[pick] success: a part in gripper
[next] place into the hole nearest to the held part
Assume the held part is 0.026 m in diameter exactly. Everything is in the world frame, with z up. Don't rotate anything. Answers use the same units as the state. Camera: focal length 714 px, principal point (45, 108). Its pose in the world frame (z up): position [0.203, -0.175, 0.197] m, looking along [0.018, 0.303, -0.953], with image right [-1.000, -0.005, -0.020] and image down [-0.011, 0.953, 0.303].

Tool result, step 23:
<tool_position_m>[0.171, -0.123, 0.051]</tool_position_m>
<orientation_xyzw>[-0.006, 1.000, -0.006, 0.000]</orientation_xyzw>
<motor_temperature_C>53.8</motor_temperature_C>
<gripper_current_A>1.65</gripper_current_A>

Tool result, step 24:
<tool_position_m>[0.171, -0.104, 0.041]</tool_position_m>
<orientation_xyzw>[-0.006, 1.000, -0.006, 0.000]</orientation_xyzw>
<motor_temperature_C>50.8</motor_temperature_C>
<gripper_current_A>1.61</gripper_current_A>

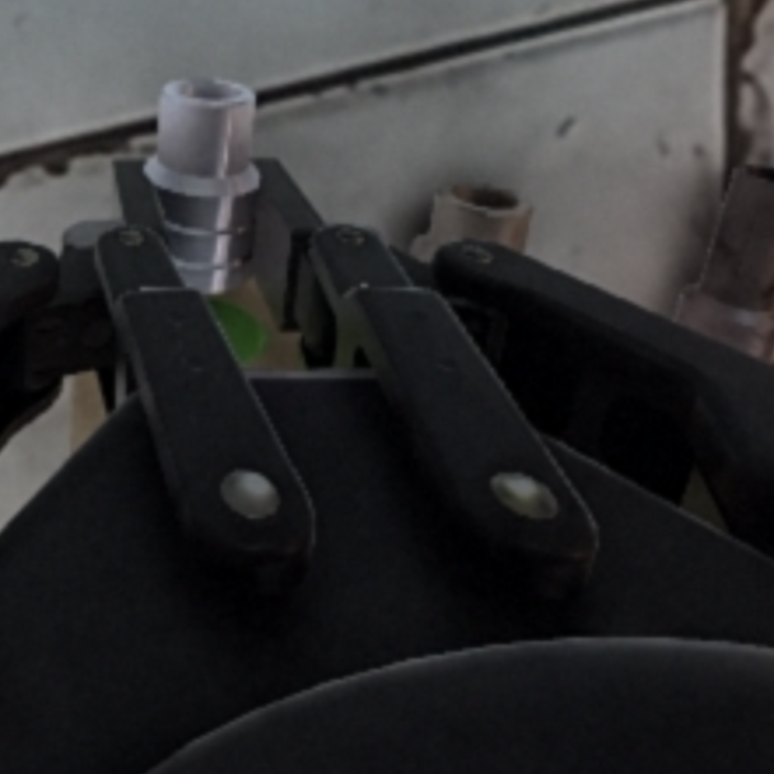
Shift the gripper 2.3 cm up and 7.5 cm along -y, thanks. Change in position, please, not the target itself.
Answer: [0.000, -0.075, 0.023]
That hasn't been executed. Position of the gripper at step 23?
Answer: [0.171, -0.123, 0.051]
